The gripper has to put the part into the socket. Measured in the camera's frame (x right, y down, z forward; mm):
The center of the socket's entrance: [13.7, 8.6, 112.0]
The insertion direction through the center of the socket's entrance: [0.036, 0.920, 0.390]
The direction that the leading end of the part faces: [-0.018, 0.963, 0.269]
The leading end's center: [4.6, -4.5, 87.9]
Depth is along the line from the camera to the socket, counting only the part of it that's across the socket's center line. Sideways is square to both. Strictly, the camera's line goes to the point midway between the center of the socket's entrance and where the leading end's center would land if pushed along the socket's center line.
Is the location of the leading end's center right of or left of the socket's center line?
left
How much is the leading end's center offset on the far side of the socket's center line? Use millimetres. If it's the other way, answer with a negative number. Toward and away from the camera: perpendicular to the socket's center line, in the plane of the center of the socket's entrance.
-17.7
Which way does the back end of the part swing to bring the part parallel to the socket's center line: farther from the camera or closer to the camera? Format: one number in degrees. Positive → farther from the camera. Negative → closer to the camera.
-8
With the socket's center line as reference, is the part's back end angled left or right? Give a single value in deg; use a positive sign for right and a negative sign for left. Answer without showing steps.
2
